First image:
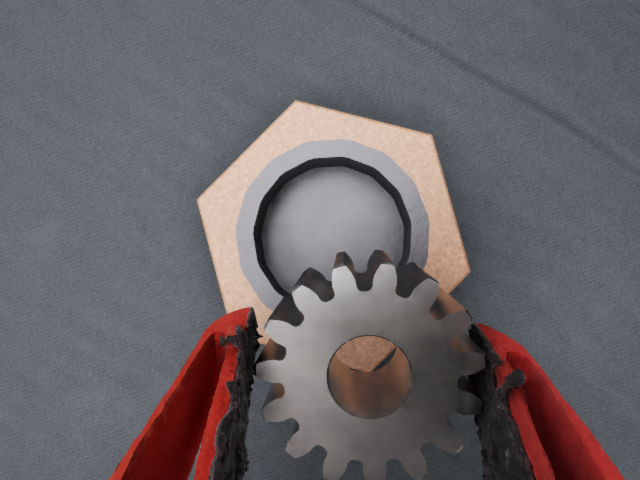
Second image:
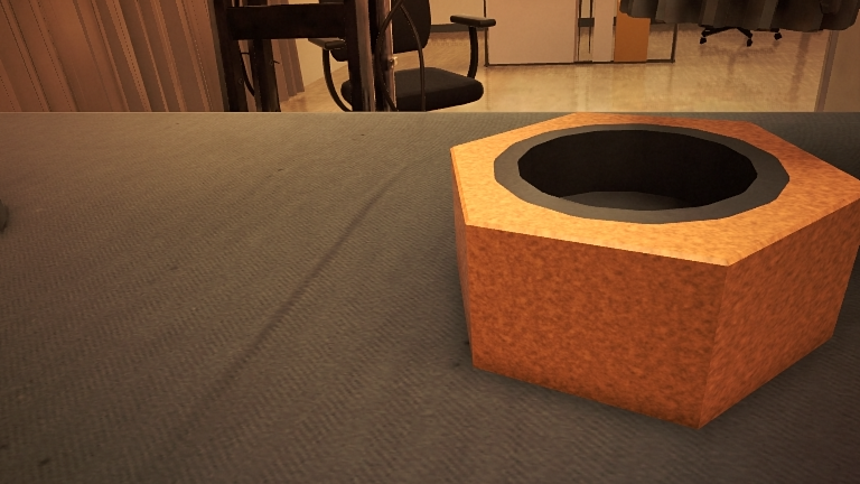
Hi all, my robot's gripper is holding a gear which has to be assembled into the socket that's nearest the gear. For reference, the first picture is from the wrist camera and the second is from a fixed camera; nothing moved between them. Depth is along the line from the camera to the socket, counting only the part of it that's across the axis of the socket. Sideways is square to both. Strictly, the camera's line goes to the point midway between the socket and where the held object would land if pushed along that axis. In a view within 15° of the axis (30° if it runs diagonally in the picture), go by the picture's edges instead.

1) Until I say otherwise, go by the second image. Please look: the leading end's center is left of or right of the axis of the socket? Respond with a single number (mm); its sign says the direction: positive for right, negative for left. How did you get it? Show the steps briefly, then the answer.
Leading end at [728, 17], socket at [630, 163]
Gap along the axis ≈ 24.0 mm
Pushed straight in, it lands at [711, 133]
Its miss has a component of 76.5 px right
Scale that way ≈ 5.15 px/mm
Offset = 76.5 / 5.15 = 14.9 mm
Answer: 14.9
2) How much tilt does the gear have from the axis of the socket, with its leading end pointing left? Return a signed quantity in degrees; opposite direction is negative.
5
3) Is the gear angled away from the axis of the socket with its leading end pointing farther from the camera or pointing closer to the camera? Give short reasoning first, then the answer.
If it were straight, the gear would be seen about 82° from end-on
It's seen about 85° from end-on
Its top leans 85 - 82 = 3° farther from the camera, so its leading end points closer to the camera
Answer: closer
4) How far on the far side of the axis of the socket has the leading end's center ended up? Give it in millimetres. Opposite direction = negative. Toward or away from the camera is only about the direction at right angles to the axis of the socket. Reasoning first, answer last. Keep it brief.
Leading end at [728, 17], socket at [630, 163]
Gap along the axis ≈ 24.0 mm
Pushed straight in, it lands at [711, 133]
Its miss has a component of 33.9 px farther from the camera
Scale that way ≈ 1.56 px/mm
Offset = 33.9 / 1.56 = 21.7 mm
Answer: 21.7
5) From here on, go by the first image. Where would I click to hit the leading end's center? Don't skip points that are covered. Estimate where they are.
[364, 339]
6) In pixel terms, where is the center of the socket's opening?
[332, 235]
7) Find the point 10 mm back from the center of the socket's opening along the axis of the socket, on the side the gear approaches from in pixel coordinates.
[332, 233]
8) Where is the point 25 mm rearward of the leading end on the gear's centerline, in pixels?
[369, 376]
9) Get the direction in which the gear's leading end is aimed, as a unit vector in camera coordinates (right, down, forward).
[0.06, -0.06, 1.00]
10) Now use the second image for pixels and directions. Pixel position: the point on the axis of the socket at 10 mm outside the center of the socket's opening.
[634, 113]
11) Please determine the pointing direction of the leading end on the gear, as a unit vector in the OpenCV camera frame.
[-0.02, 0.89, 0.46]
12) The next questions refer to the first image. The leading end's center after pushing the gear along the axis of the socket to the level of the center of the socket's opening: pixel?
[359, 325]
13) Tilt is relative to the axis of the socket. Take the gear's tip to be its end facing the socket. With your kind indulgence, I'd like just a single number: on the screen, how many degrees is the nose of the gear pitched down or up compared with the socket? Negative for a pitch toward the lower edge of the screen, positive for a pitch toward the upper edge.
+5°
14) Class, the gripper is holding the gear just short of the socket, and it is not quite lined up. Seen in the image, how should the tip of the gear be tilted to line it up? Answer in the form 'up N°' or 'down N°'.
down 5°
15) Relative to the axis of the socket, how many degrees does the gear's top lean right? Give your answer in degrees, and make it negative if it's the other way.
-1
